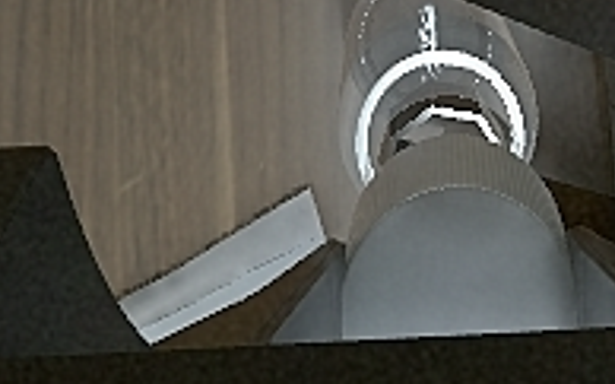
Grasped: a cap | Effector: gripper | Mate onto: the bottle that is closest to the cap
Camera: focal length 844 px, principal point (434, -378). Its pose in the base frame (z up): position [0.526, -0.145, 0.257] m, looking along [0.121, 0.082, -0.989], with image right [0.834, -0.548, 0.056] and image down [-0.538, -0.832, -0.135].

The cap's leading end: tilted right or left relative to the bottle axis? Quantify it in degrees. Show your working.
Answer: Leading end at (456, 251)
10 mm back along its center line: (458, 288)
If it were straight, that would be at (461, 290)
The difference has a component of 3.2 px left
At about 6.4 px/mm, that's 3.2 / 6.4 = 0.5 mm
Its tail end leans asin(0.5 / 10) = 3° that way, so its leading end points right
Answer: right, 3°
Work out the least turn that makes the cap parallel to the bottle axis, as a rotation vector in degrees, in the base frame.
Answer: [3, 2, 0]
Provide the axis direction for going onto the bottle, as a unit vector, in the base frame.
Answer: [0.00, 0.00, -1.00]
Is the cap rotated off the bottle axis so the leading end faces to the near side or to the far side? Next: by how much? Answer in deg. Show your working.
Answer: Leading end at (456, 251)
10 mm back along its center line: (458, 288)
If it were straight, that would be at (461, 290)
The difference has a component of 1.8 px to the near side
At about 6.95 px/mm, that's 1.8 / 6.95 = 0.3 mm
Its tail end leans asin(0.3 / 10) = 2° that way, so its leading end points to the far side
Answer: far side, 2°
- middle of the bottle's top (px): (445, 175)
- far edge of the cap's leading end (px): (472, 374)
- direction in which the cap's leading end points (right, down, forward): [0.00, 0.15, 0.99]
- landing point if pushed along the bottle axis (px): (445, 174)
